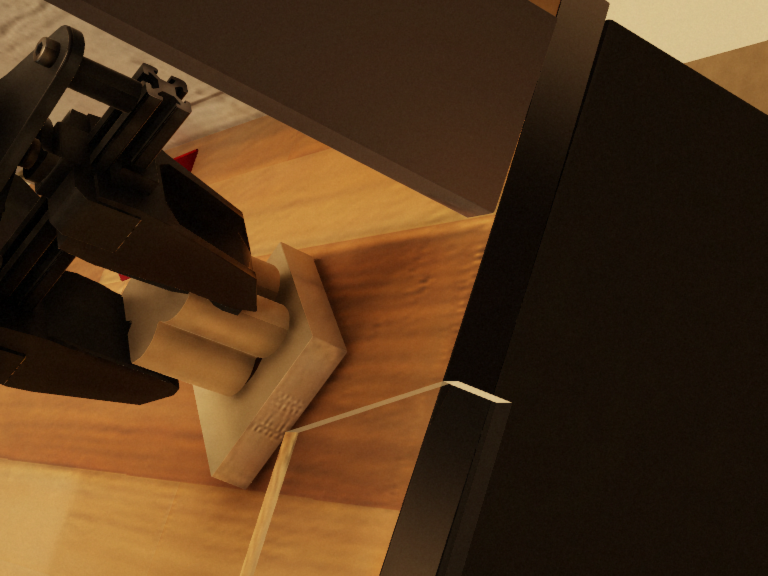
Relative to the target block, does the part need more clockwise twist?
No.
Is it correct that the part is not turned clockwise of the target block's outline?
No
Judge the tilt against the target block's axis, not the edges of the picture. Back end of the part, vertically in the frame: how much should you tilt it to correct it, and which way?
3°, up
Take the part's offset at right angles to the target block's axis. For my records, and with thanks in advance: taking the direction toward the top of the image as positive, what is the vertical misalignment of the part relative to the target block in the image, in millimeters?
+6 mm
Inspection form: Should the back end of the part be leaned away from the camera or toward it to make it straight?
The back end should be leaned 7° away from the camera.
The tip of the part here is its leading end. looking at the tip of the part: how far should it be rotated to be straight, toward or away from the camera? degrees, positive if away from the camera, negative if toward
-7°
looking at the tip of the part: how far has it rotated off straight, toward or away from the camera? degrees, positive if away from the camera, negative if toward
+7°
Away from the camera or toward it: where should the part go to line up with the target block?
Away from it
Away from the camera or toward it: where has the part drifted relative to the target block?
Toward it
